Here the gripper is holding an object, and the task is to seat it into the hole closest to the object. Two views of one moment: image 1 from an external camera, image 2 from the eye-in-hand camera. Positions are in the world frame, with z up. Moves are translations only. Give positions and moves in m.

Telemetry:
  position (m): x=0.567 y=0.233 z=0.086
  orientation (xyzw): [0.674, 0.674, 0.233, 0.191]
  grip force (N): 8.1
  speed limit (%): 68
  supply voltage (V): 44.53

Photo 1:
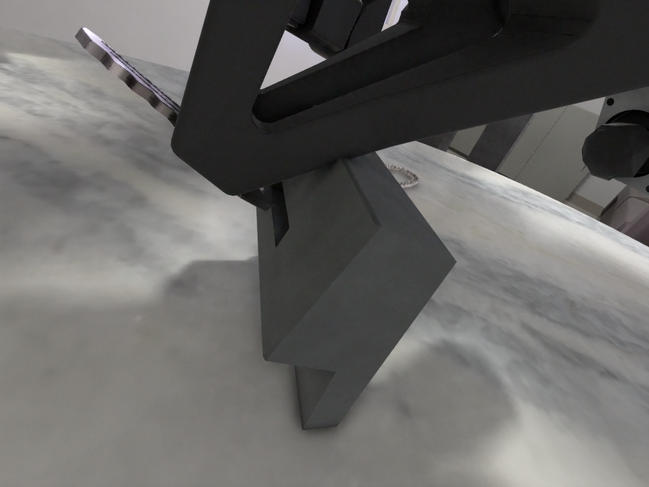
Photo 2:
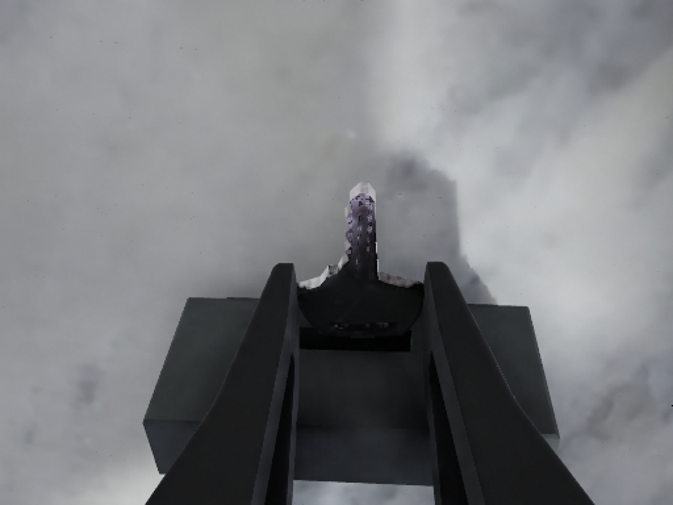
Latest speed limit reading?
68%
